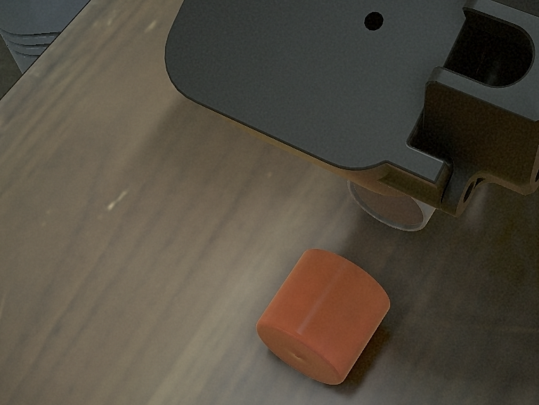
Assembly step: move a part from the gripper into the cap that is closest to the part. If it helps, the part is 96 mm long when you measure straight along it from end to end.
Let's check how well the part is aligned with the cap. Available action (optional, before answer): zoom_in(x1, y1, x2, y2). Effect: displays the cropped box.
zoom_in(220, 130, 460, 370)
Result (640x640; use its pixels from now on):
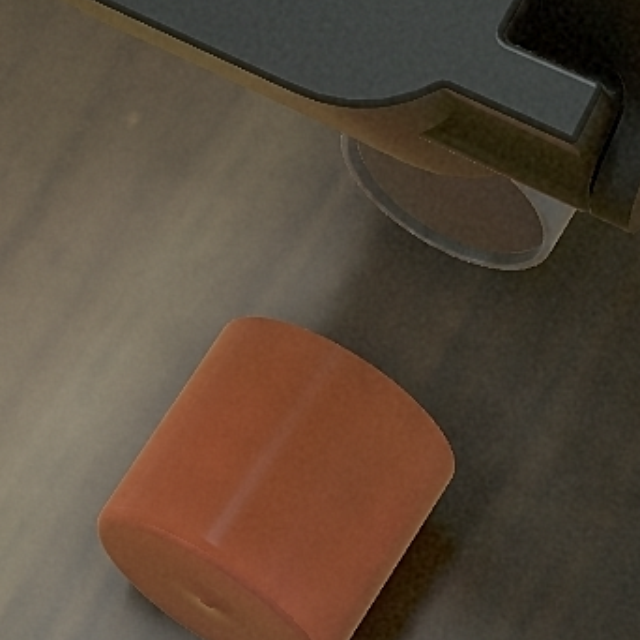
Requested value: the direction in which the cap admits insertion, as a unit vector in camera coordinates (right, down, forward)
[-0.54, 0.75, -0.38]
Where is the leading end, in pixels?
(443, 193)
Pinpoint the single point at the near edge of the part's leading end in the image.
(474, 145)
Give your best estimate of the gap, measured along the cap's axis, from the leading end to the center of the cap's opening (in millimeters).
23.1
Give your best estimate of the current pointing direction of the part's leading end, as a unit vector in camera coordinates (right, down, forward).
[-0.53, 0.75, -0.38]
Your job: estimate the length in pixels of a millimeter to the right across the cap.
9.9
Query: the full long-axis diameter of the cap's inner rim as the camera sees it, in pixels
254
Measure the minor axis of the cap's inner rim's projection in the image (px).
91
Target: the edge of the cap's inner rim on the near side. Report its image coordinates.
(363, 362)
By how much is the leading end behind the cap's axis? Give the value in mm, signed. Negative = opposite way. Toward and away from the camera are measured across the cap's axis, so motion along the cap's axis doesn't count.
-6.5
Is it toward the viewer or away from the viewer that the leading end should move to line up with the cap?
Away
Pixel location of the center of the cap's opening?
(336, 402)
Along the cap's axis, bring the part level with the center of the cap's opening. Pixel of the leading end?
(328, 368)
